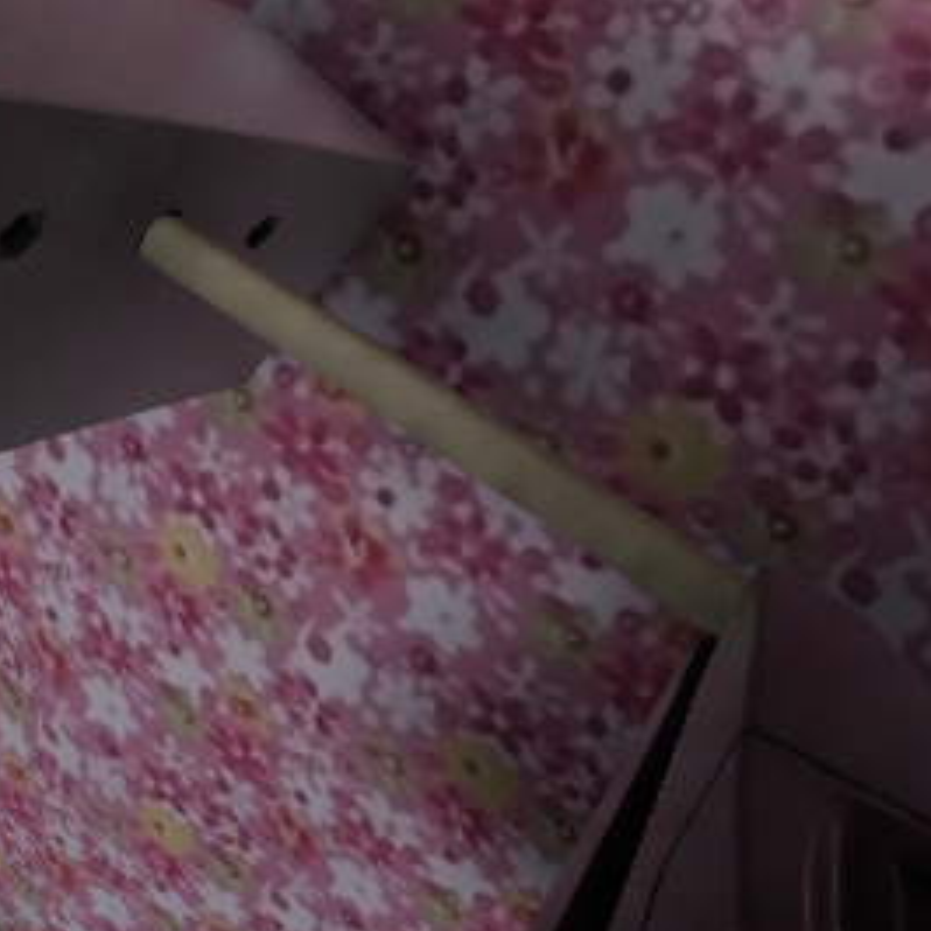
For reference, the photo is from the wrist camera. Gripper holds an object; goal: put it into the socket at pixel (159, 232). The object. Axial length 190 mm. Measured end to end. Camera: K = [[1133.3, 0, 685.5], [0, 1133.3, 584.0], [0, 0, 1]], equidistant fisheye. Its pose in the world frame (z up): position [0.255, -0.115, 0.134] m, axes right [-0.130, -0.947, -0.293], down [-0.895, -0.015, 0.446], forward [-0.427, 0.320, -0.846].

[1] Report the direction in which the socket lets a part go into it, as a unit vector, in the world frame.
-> [0.76, 0.65, 0.00]
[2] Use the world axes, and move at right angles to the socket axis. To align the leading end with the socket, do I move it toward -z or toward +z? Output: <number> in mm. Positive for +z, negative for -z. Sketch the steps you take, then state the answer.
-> Move toward the bottom of the picture ≈ -0.3 mm, along [-0.52, 0.60, 0.61]
Move further from the camera ≈ 7.5 mm, along [-0.40, 0.46, -0.79]
z: -0.3 × 0.61 + 7.5 × -0.79 = -6.1 mm
Final answer: -6.1
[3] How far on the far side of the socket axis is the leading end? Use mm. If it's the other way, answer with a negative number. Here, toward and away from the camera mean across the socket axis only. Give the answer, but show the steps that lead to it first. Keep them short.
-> Leading end at [155, 233], socket at [159, 232]
Gap along the axis ≈ 3.2 mm
Pushed straight in, it lands at [132, 210]
Its miss has a component of 35.0 px nearer to the camera
Scale that way ≈ 4.67 px/mm
Offset = 35.0 / 4.67 = 7.5 mm
Final answer: -7.5
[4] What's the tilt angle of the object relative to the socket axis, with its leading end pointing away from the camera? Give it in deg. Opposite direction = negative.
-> -1
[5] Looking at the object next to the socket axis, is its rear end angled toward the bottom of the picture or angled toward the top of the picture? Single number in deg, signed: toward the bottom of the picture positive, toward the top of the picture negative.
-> -11
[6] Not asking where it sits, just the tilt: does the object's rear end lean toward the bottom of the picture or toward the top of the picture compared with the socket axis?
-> up
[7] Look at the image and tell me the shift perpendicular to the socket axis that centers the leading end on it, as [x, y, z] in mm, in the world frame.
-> [-2.8, 3.3, -6.1]
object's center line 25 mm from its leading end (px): [391, 386]
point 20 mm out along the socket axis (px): [302, 376]
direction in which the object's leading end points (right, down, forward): [-0.83, -0.54, -0.16]
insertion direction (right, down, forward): [-0.72, -0.69, -0.12]
